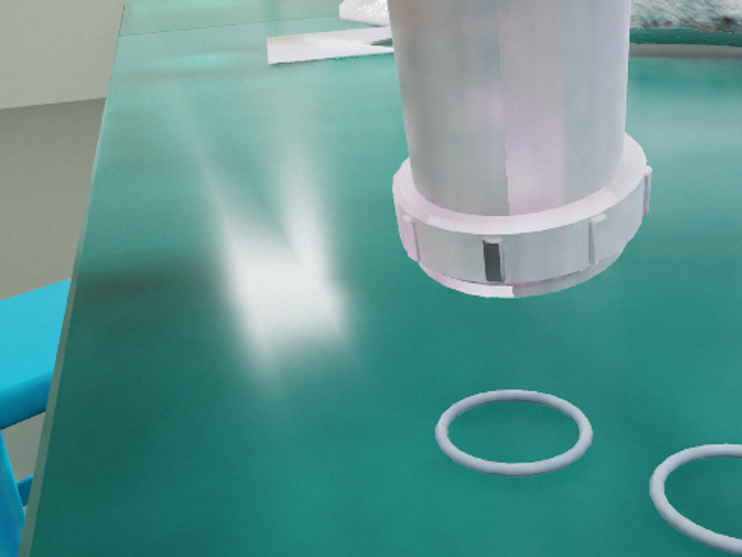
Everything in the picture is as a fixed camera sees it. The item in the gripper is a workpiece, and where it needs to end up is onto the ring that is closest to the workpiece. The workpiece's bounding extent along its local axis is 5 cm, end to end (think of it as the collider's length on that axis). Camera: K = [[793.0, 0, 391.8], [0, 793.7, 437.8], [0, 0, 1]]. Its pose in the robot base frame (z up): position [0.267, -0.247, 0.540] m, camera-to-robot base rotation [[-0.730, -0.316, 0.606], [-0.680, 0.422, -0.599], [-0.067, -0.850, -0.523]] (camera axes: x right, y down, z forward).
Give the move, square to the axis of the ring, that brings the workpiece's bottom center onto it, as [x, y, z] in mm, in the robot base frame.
[4.1, -5.1, 0.0]

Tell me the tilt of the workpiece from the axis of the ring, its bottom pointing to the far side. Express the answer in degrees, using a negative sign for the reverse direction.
12

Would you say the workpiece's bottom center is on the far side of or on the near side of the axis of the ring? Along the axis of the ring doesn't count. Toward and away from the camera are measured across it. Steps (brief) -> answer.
Bottom at [519, 241], ring at [513, 425]
Gap along the axis ≈ 31.3 mm
Pushed straight on, it lands at [515, 448]
Its miss has a component of 22.6 px to the near side
Scale that way ≈ 3.46 px/mm
Offset = 22.6 / 3.46 = 6.5 mm
Final answer: near side

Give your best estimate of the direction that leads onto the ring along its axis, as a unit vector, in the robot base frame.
[0.00, 0.00, -1.00]

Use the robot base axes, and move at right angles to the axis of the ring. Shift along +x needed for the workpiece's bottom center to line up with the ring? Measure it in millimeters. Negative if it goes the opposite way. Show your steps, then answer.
Move right ≈ -0.5 mm, along [-0.82, -0.57, 0.00]
Move to the far side ≈ 6.5 mm, along [0.57, -0.82, 0.00]
x: -0.5 × -0.82 + 6.5 × 0.57 = 4.1 mm
Final answer: 4.1

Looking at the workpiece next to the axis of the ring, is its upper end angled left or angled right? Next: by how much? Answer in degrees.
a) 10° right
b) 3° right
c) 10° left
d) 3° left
d

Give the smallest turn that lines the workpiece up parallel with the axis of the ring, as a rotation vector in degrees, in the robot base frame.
[12, 4, 0]
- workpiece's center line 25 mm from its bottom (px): [509, 33]
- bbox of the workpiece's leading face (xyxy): [416, 191, 627, 302]
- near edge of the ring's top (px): [512, 469]
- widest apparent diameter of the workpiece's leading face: 212 px
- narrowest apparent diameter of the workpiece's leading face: 109 px
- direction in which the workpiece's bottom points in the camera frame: [0.15, 0.72, 0.68]
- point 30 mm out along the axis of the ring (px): [515, 235]
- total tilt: 13°
